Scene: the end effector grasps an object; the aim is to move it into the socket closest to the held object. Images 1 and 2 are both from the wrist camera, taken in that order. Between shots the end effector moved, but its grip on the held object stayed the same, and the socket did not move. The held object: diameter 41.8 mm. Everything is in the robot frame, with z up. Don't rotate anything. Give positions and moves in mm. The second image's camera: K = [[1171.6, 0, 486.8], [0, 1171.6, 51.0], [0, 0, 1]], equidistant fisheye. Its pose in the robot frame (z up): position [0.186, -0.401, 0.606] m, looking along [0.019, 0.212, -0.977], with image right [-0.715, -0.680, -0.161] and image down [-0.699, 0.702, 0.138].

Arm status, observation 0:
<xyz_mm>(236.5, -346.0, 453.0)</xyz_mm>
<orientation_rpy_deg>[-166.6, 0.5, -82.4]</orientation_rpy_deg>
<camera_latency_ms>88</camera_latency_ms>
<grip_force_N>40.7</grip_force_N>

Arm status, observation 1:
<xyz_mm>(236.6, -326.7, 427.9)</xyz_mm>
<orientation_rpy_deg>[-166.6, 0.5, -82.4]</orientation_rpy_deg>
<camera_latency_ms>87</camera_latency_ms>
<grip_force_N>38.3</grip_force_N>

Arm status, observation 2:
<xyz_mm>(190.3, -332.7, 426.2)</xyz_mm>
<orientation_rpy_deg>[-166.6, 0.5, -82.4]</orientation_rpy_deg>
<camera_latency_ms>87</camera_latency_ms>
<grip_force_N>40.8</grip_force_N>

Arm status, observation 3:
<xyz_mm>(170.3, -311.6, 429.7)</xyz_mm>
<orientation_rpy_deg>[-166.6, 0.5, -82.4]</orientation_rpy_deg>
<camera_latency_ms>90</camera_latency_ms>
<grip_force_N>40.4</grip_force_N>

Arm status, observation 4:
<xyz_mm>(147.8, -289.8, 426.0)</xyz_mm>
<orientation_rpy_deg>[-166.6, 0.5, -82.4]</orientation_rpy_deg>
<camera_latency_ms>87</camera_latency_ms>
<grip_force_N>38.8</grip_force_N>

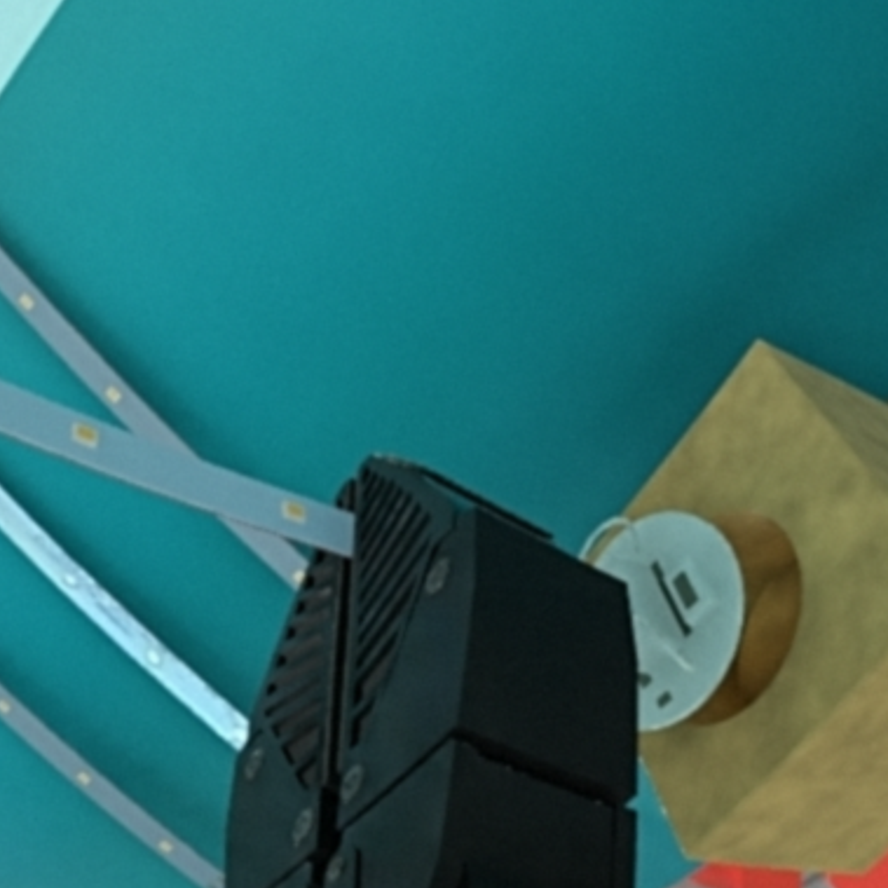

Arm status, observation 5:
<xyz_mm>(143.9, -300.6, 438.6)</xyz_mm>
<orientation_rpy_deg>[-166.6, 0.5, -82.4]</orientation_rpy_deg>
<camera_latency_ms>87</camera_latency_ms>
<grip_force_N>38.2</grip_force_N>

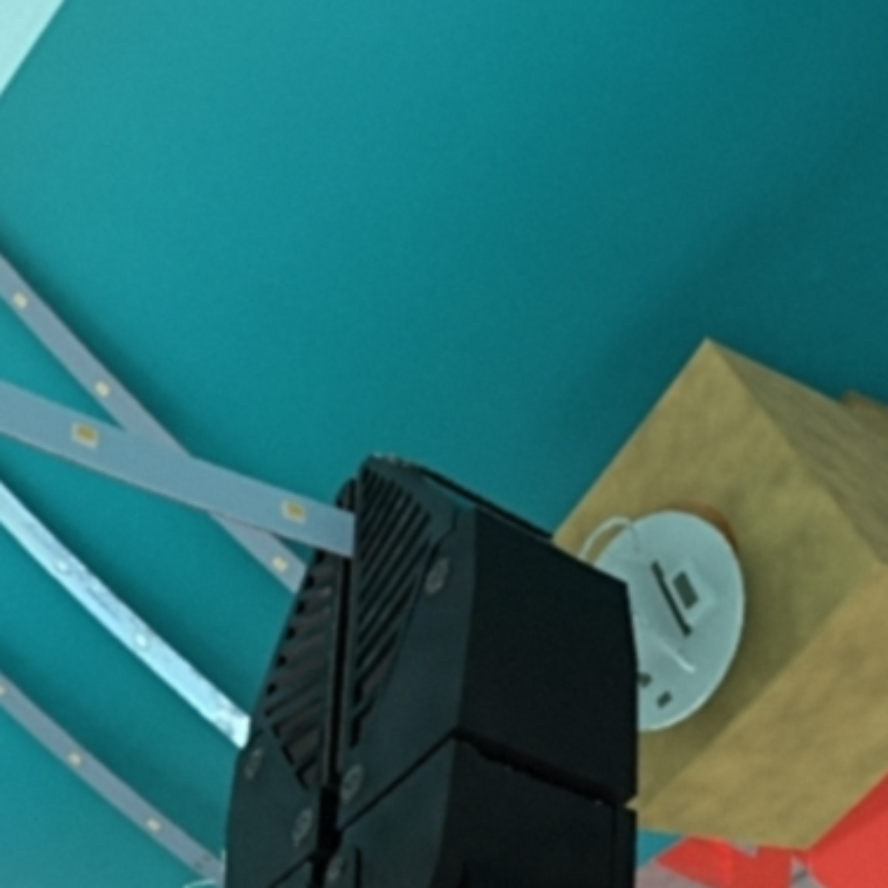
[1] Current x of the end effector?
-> 143.9 mm
